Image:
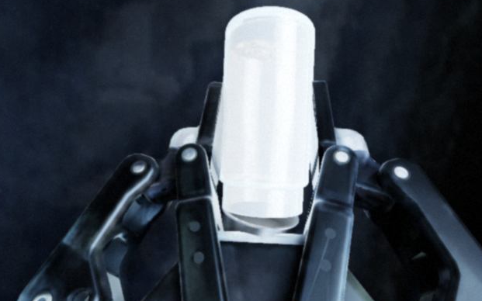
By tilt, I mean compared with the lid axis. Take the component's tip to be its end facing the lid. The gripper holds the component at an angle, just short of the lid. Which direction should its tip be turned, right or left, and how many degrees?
Left, 7.4 degrees

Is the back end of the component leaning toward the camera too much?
No

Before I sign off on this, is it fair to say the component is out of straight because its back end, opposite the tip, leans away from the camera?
Yes

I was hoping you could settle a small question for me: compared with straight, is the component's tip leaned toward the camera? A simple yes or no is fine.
Yes

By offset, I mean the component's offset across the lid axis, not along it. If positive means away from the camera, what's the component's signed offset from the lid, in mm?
-22.6 mm

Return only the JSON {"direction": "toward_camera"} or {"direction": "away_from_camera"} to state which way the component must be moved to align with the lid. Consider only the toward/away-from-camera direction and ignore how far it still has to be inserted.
{"direction": "away_from_camera"}

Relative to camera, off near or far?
Near
